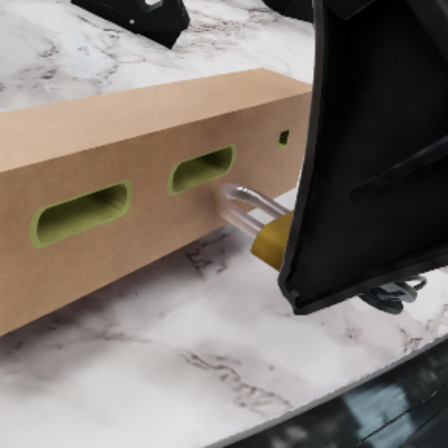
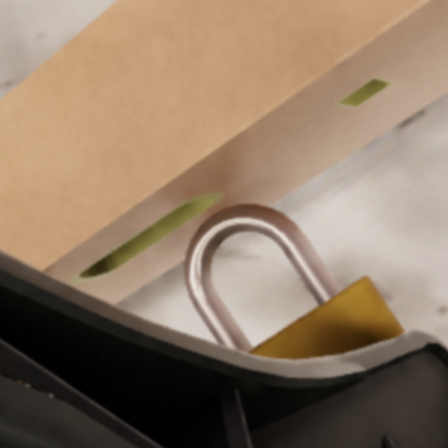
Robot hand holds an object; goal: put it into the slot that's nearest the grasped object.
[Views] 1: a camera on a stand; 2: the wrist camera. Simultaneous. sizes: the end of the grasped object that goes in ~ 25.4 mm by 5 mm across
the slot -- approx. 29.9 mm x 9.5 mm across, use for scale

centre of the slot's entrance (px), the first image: (204, 168)
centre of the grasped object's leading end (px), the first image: (217, 187)
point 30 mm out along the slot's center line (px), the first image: (286, 207)
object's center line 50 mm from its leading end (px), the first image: (348, 271)
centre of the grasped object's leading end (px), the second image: (211, 215)
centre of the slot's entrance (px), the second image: (145, 239)
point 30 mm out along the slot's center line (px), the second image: (216, 394)
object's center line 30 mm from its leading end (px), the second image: (303, 353)
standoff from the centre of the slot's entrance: 0.2 mm
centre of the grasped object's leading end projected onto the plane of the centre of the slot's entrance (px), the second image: (211, 213)
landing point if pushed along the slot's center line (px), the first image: (216, 187)
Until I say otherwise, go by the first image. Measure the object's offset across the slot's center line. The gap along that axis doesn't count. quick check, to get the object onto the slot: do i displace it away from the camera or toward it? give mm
toward the camera, 12.2 mm
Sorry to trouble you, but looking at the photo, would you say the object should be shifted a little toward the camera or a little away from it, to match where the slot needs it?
toward
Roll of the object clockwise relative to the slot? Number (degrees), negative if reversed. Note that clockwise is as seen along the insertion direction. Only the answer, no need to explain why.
+8
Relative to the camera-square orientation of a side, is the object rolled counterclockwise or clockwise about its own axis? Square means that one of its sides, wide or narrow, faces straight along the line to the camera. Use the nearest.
counterclockwise
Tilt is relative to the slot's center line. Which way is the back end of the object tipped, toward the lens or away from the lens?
Away from the lens
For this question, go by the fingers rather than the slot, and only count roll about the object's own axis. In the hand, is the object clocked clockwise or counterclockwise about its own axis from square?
clockwise
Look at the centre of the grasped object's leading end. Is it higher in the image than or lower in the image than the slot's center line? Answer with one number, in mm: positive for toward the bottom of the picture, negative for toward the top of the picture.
+3.6
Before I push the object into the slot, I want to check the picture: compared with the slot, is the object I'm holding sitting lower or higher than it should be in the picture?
lower
